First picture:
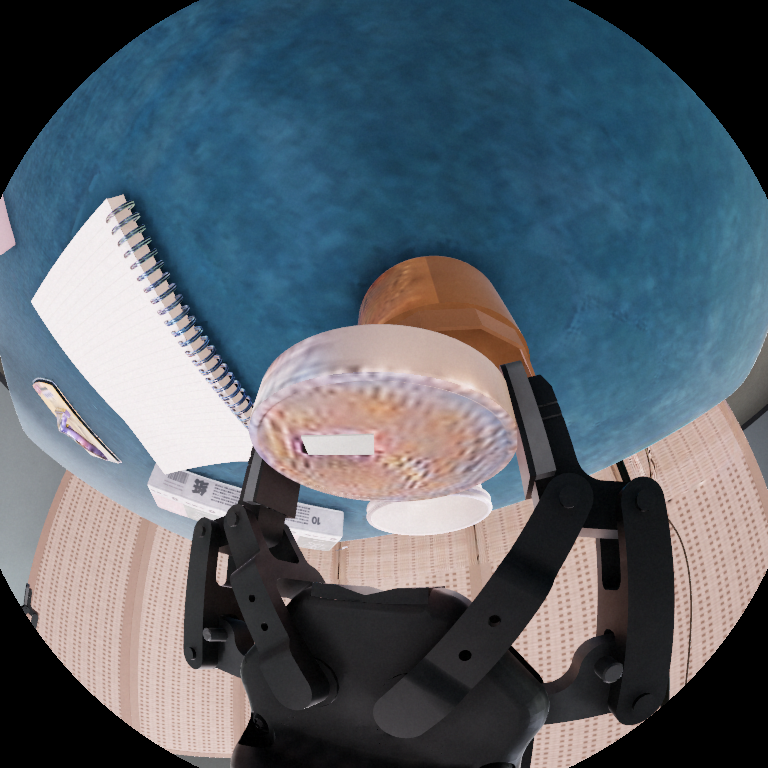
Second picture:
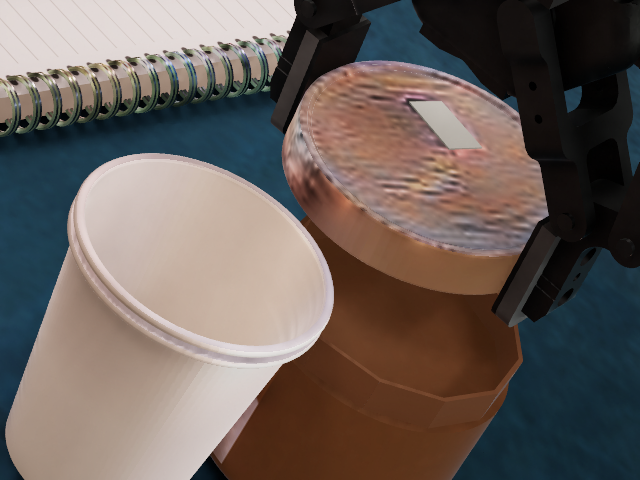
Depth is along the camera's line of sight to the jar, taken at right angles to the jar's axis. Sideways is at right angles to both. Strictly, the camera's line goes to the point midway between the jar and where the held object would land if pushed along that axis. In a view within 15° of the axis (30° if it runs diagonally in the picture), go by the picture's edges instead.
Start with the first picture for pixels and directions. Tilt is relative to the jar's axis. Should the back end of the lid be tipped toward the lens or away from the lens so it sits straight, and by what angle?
Toward the lens, 4.6°

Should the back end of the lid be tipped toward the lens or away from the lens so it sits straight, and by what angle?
Toward the lens, 4.6°

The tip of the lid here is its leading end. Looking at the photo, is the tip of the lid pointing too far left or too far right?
It's pointing too far right.

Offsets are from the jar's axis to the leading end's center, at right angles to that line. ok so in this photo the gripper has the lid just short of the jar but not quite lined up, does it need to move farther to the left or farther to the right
farther to the right

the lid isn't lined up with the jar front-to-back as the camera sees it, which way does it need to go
back, away from the camera
